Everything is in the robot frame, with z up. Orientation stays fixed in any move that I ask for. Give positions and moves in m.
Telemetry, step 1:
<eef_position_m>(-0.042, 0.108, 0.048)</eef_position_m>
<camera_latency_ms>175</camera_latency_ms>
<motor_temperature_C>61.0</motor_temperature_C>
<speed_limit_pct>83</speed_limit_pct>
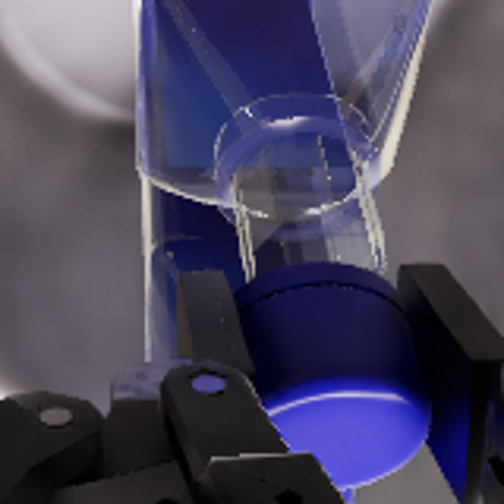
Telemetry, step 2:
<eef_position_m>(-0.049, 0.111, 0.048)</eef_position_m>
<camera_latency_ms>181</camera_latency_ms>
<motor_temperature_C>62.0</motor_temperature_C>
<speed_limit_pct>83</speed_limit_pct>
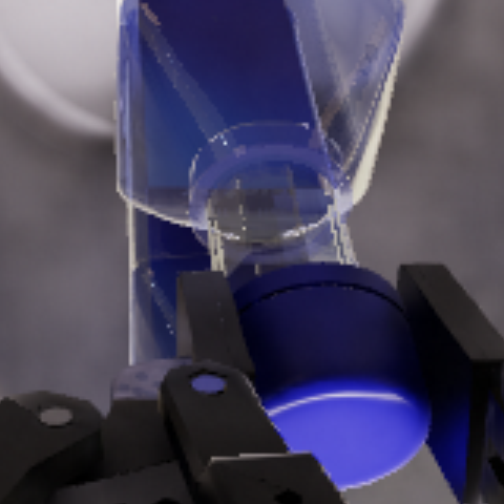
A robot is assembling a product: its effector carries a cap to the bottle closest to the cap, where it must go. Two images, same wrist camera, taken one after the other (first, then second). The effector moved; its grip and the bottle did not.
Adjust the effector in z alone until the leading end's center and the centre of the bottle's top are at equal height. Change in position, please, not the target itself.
(0.000, 0.000, -0.015)

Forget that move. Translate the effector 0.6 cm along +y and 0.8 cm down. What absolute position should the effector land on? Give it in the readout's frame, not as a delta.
(-0.049, 0.117, 0.040)
